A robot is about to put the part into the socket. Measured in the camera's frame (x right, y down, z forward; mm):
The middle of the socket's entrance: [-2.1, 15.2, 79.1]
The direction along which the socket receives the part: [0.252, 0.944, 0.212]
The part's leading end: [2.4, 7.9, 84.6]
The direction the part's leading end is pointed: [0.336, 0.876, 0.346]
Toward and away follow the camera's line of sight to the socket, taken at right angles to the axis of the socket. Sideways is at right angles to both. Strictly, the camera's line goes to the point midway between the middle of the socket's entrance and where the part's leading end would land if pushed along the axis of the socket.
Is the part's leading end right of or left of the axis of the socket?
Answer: Right

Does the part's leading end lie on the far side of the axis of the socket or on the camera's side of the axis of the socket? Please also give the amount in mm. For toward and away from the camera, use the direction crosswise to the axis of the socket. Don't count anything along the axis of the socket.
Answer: 6 mm to the far side

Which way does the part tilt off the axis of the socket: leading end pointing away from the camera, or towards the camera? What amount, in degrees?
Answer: 8° away

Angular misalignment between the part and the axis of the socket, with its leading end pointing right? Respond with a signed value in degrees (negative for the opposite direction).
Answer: +6
